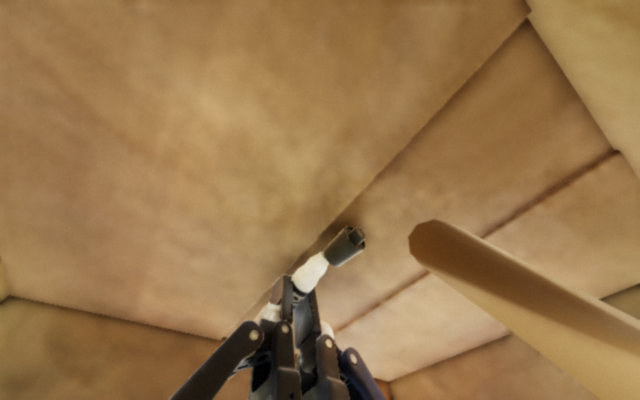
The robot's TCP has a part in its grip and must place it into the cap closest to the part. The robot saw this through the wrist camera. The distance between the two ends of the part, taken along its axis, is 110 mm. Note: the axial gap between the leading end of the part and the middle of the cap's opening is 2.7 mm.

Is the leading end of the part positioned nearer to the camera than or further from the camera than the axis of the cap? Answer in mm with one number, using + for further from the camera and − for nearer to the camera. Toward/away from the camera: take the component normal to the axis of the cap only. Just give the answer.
-1.7

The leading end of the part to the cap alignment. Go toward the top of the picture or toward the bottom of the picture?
Down

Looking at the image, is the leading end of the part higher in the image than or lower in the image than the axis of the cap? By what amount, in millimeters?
Higher, 3.4 mm

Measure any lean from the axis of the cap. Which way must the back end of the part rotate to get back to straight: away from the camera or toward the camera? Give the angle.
Away from the camera, 7°

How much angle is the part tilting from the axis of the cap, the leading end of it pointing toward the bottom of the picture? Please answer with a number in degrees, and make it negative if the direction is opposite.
-7

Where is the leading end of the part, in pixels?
[325, 255]

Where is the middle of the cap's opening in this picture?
[332, 256]

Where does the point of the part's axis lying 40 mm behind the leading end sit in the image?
[293, 291]

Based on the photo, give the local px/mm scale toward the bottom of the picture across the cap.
1.5

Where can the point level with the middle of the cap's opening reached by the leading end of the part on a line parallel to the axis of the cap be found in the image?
[328, 253]
